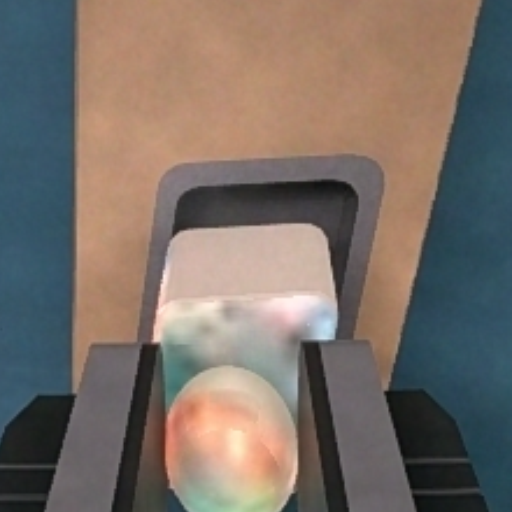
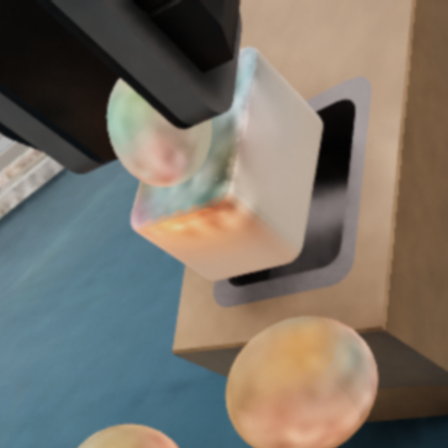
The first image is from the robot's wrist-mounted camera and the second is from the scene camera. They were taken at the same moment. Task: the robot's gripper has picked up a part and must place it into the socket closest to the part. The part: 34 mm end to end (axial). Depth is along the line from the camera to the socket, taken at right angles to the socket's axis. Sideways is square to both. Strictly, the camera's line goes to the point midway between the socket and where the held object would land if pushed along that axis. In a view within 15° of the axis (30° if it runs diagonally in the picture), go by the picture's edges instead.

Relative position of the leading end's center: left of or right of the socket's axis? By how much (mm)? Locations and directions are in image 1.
Left, 2.2 mm
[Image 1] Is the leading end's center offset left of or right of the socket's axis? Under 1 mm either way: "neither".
Left
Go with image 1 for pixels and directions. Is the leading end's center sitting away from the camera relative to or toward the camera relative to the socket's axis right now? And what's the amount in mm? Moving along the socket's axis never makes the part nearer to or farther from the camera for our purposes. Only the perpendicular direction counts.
Away, 2.8 mm
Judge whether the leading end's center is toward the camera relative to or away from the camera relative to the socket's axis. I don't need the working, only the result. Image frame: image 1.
Away
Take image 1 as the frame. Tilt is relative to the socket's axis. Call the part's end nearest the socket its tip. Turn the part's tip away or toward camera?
toward
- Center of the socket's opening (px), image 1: (251, 280)
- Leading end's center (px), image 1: (234, 312)
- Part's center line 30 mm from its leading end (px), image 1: (229, 460)
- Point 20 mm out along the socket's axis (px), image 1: (251, 375)
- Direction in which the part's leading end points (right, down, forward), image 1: [0.01, -0.48, 0.88]
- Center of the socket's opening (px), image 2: (289, 194)
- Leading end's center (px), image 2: (266, 203)
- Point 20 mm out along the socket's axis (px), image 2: (214, 136)
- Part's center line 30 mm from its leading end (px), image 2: (141, 97)
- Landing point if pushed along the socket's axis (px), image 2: (278, 212)
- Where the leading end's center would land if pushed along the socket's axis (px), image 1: (234, 297)
